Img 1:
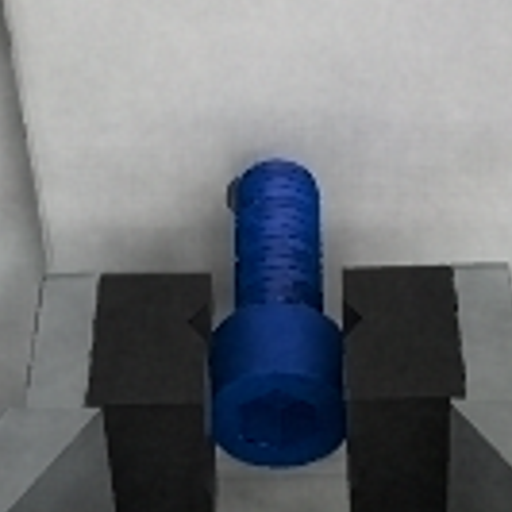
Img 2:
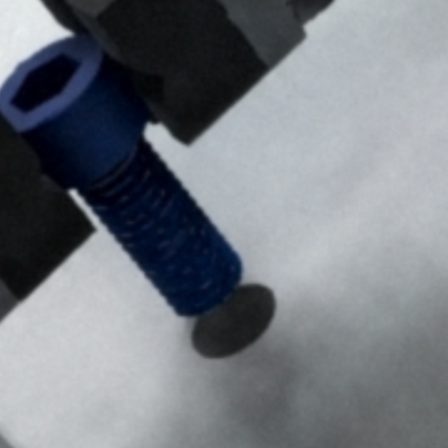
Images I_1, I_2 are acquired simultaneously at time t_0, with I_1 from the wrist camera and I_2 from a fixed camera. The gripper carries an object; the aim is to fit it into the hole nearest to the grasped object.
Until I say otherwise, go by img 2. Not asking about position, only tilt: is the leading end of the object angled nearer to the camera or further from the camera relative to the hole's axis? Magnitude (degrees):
nearer, 3°

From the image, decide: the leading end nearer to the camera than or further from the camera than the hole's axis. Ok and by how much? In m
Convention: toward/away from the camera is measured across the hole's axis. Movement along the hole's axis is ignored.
further, 0.003 m

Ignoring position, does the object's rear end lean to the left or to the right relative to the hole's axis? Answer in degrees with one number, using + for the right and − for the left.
-1
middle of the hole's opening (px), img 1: [271, 198]
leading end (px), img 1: [277, 190]
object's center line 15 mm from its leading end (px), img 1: [278, 305]
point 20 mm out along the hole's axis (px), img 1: [273, 359]
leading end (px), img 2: [209, 287]
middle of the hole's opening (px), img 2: [233, 320]
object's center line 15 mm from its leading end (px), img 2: [124, 181]
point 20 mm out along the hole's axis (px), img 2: [123, 180]
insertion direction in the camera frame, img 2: [0.56, 0.63, 0.54]
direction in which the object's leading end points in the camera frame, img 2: [0.58, 0.65, 0.49]
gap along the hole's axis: 0.002 m
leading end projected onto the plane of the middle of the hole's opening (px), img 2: [221, 302]
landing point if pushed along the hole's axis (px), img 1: [277, 174]
